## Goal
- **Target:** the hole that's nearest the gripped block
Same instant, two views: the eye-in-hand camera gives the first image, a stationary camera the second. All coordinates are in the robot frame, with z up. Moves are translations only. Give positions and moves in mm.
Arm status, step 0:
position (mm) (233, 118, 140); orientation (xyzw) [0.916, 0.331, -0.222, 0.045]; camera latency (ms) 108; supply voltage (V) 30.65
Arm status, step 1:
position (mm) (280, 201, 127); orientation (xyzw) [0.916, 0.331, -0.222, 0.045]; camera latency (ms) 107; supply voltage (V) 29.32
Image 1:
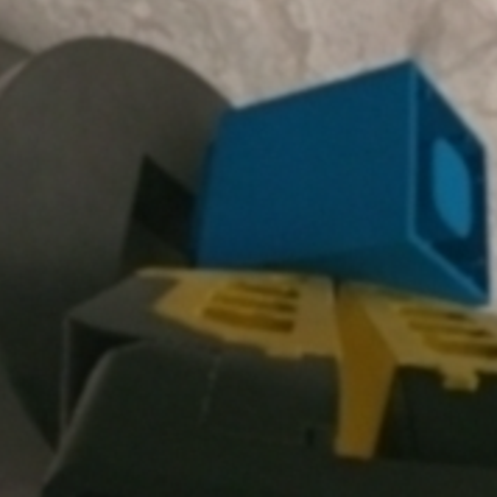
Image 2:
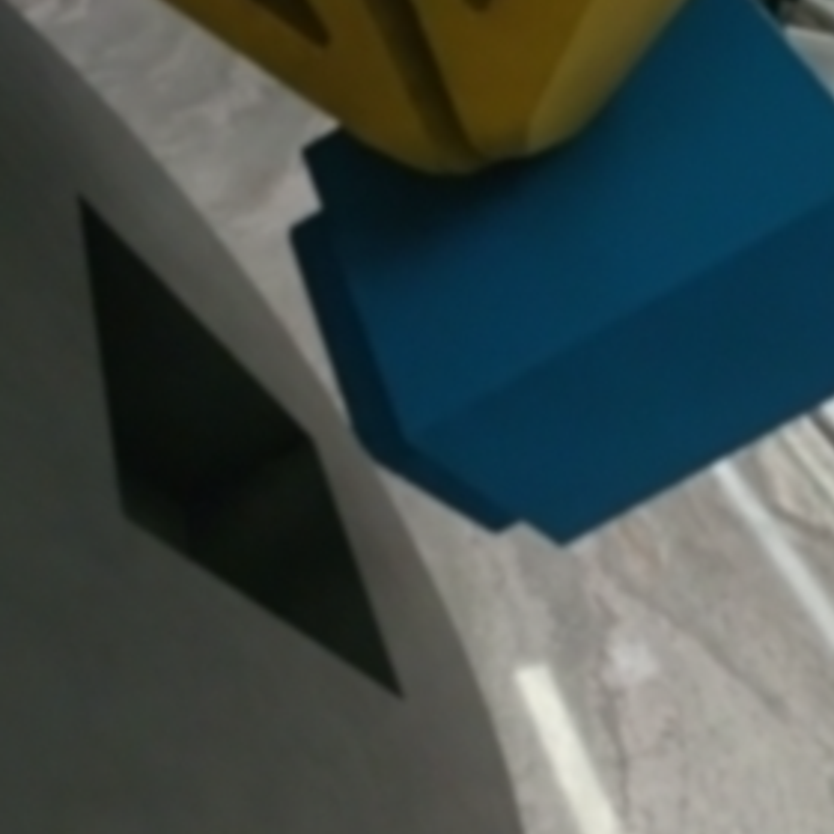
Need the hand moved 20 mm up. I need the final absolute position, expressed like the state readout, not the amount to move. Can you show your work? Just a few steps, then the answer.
Now at (280, 201, 127)
Move by (0, 0, 20)
x: 280 + 0 = 280
y: 201 + 0 = 201
z: 127 + 20 = 147
=> (280, 201, 147)
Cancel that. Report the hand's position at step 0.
(233, 118, 140)
